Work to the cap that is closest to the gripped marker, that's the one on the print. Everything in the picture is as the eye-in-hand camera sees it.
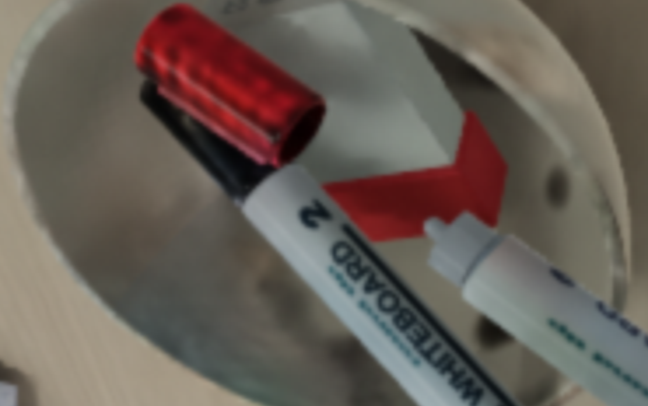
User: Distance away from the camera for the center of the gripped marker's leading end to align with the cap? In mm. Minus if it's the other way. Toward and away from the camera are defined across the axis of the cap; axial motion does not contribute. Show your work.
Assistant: Leading end at (426, 221), cap at (302, 133)
Gap along the axis ≈ 26.7 mm
Pushed straight in, it lands at (300, 134)
Its miss has a component of 1.1 px toward the camera
Scale that way ≈ 1.8 px/mm
Offset = 1.1 / 1.8 = 0.6 mm
Answer: 0.6
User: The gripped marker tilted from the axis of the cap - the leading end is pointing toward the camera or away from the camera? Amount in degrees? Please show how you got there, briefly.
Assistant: If it were straight, the gripped marker would be seen about 82° from end-on
It's seen about 74° from end-on
Its rear end leans 82 - 74 = 8° toward the camera, so its leading end points away from the camera
Answer: away, 8°
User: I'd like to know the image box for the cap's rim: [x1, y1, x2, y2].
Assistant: [278, 103, 325, 163]
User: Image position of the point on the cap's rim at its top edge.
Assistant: (323, 104)
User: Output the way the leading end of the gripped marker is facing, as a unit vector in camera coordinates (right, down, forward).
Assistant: [-0.80, -0.58, 0.17]
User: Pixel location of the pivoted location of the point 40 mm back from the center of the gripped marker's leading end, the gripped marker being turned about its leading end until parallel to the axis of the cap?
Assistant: (617, 354)
